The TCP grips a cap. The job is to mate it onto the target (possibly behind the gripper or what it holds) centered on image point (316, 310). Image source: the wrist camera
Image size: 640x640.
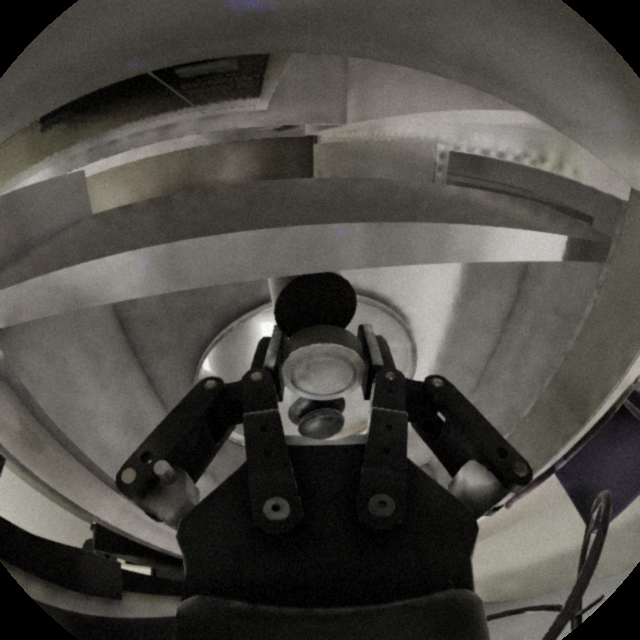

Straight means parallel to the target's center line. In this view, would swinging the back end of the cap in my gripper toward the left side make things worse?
Yes

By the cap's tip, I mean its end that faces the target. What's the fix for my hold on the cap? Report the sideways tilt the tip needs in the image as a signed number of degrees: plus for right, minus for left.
-13°

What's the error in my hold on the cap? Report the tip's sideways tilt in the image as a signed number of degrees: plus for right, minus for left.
13°

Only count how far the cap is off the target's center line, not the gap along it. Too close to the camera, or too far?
Too far.

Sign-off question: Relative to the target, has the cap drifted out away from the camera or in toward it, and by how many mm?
Out away from the camera, 21.4 mm

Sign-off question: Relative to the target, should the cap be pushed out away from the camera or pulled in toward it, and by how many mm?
In toward the camera, 21.4 mm
